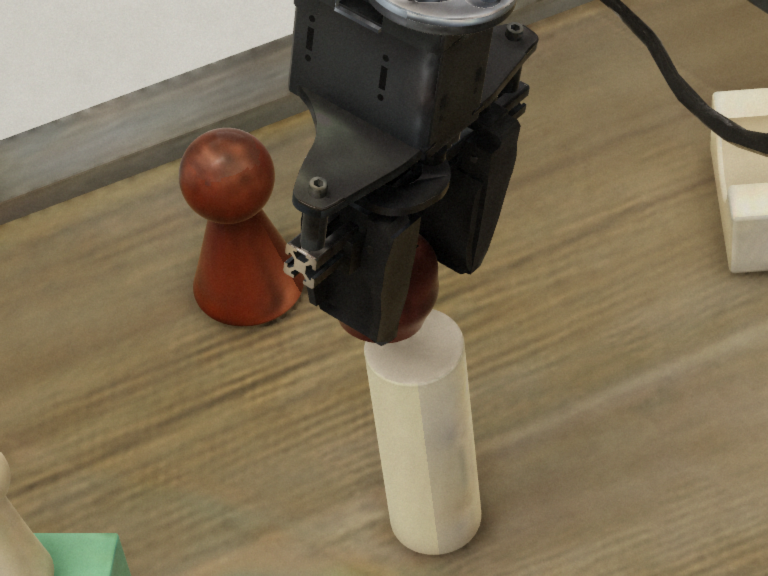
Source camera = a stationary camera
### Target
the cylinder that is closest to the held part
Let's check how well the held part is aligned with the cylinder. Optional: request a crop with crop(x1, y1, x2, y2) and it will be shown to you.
crop(280, 210, 520, 450)
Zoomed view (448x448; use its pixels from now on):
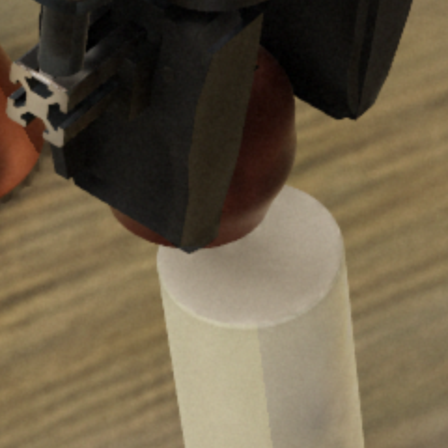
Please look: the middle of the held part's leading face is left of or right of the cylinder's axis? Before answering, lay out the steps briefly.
Lower end at (188, 195), cylinder at (250, 250)
Gap along the axis ≈ 12.4 mm
Pushed straight on, it lands at (195, 245)
Its miss has a component of 53.7 px left
Scale that way ≈ 6.38 px/mm
Offset = 53.7 / 6.38 = 8.4 mm
Final answer: left
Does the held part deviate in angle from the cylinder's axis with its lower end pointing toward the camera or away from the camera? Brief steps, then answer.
If it were straight, the held part would be seen about 40° from end-on
It's seen about 50° from end-on
Its back end leans 50 - 40 = 10° away from the camera, so its lower end points toward the camera
Final answer: toward
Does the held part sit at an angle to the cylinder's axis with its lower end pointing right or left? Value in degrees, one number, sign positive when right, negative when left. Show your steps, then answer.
Lower end at (188, 195)
10 mm back along its center line: (191, 145)
If it were straight, that would be at (182, 154)
The difference has a component of 9.6 px right
At about 6.54 px/mm, that's 9.6 / 6.54 = 1.5 mm
Its back end leans asin(1.5 / 10) = 9° that way, so its lower end points left
Final answer: -9
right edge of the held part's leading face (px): (272, 194)
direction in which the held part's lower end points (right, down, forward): [-0.04, 0.77, 0.64]
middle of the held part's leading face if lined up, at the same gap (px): (243, 200)
